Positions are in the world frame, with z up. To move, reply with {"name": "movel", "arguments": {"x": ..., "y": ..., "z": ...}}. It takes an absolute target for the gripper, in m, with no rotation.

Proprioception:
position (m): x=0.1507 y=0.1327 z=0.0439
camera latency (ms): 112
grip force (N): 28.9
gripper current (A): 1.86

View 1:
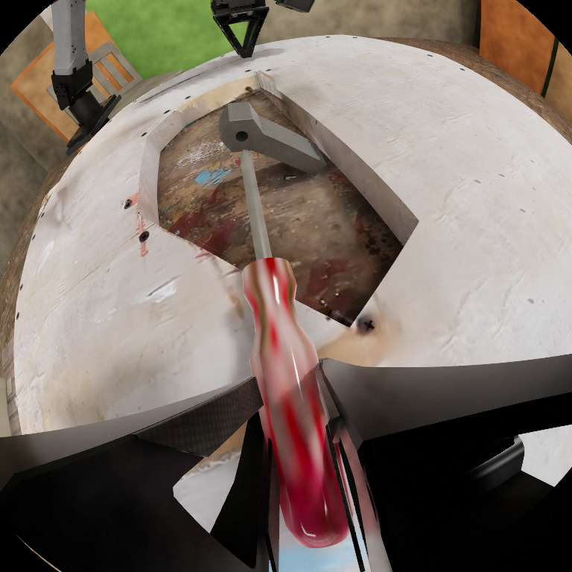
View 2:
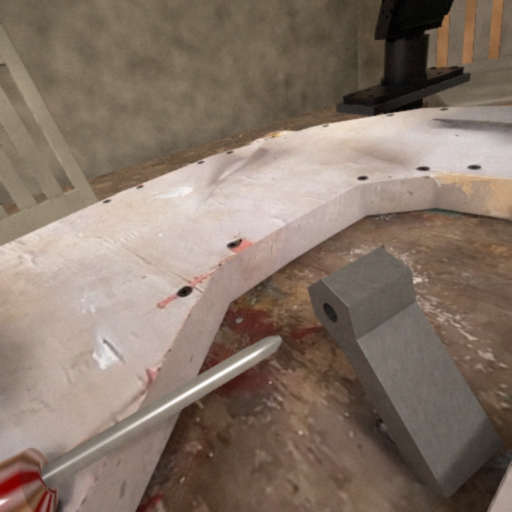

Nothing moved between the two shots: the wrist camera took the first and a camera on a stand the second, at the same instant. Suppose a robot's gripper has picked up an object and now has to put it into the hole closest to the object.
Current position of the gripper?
x=0.1507 y=0.1327 z=0.0439
